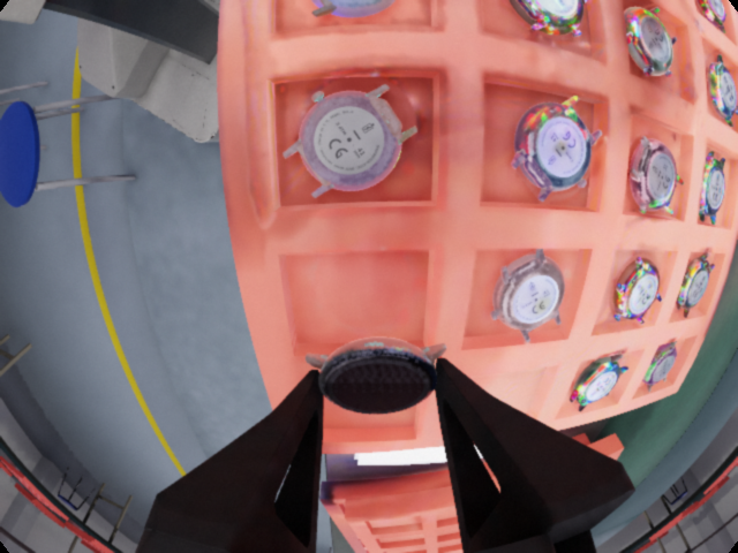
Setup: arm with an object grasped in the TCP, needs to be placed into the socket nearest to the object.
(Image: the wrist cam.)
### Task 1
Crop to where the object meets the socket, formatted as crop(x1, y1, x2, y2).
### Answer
crop(230, 210, 550, 530)
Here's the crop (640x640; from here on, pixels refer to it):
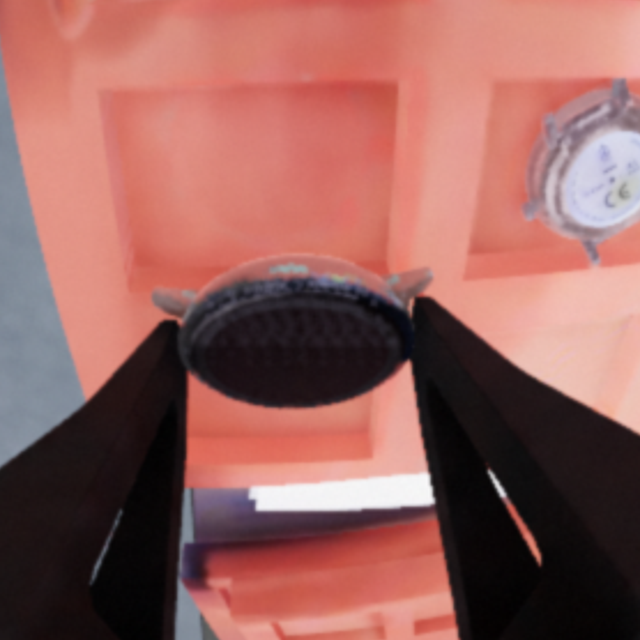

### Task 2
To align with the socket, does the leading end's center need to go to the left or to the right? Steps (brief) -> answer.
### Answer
Leading end at x=295, y=311, socket at x=256, y=196
Gap along the axis ≈ 33.1 mm
Pushed straight in, it lands at x=291, y=221
Its miss has a component of 34.8 px to the right
Scale that way ≈ 4.31 px/mm
Offset = 34.8 / 4.31 = 8.1 mm
Answer: left

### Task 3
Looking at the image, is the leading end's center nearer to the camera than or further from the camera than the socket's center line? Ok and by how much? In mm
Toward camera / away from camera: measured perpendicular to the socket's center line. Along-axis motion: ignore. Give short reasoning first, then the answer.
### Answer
Leading end at x=295, y=311, socket at x=256, y=196
Gap along the axis ≈ 33.1 mm
Pushed straight in, it lands at x=291, y=221
Its miss has a component of 24.6 px further from the camera
Scale that way ≈ 3.7 px/mm
Offset = 24.6 / 3.7 = 6.6 mm
Answer: further, 6.6 mm

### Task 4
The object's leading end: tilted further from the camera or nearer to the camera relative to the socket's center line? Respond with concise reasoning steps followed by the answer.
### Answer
If it were straight, the object would be seen about 40° from end-on
It's seen about 54° from end-on
Its rear end leans 54 - 40 = 14° further from the camera, so its leading end points nearer to the camera
Answer: nearer

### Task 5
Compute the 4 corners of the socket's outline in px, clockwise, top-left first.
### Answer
x=94, y=87, x=410, y=77, x=395, y=287, x=128, y=292

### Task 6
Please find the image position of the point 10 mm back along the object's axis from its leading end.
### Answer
x=296, y=355

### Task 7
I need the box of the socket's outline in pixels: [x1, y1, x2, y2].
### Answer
[94, 77, 410, 292]

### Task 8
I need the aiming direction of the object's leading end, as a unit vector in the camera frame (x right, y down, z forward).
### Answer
[-0.01, -0.60, 0.80]
